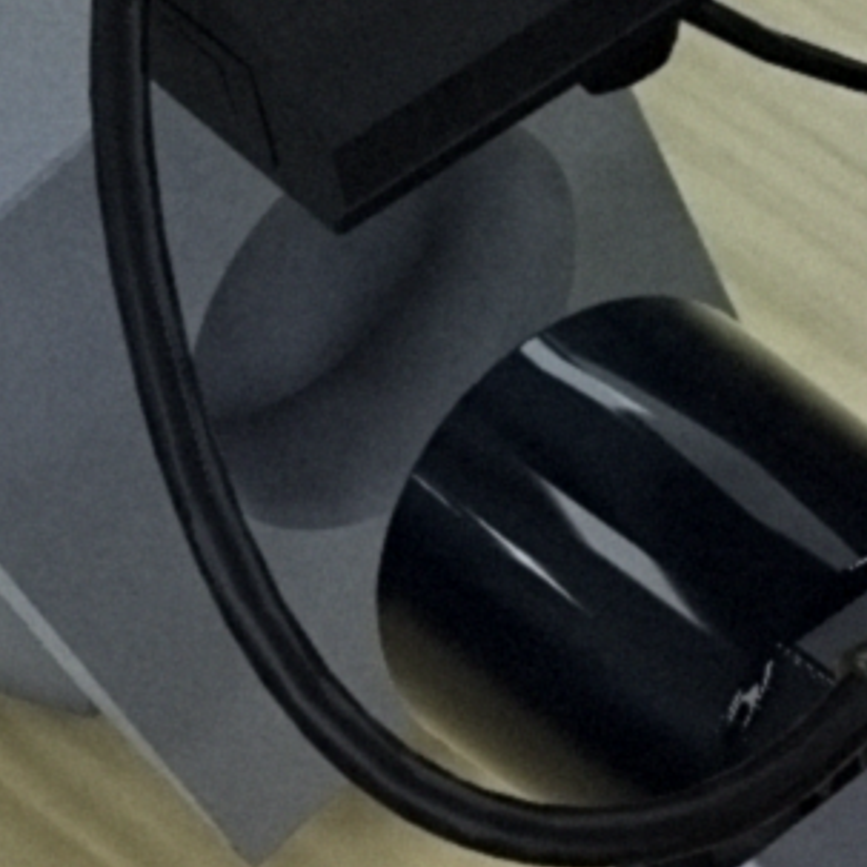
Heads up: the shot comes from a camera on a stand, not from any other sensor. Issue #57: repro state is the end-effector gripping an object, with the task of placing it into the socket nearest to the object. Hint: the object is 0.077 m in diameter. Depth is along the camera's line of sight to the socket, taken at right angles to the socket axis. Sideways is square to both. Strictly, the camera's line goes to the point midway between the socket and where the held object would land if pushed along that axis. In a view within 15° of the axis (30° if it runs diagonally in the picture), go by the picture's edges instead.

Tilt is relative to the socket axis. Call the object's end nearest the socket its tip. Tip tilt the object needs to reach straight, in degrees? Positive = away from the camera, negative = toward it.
-6.6°

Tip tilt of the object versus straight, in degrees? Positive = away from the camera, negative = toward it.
+6.6°

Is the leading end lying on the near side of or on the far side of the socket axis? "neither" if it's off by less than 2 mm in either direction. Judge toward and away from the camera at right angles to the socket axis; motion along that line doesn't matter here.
near side

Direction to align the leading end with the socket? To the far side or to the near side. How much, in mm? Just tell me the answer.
far side, 8.9 mm

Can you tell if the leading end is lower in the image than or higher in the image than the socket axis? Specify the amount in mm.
lower, 5.2 mm

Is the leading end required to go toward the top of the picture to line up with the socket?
yes

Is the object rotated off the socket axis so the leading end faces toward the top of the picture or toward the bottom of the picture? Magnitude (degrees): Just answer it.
down, 2.7°

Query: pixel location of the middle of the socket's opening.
[388, 325]

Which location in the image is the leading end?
[586, 529]

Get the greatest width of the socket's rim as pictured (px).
478 px

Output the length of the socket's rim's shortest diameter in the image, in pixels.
315 px

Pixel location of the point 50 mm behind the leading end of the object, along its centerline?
[799, 683]

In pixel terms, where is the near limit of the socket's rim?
[260, 218]

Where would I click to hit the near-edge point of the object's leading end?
[441, 414]

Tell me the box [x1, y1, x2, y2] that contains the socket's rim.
[188, 108, 576, 530]

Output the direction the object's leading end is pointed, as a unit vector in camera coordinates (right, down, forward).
[-0.55, -0.40, 0.73]

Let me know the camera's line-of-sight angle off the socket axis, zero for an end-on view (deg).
48.7°

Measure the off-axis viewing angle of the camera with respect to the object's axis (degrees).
47.0°

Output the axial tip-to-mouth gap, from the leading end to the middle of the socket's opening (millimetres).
64.5 mm

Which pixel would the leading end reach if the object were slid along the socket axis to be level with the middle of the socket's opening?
[341, 326]

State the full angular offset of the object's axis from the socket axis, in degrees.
7.2°
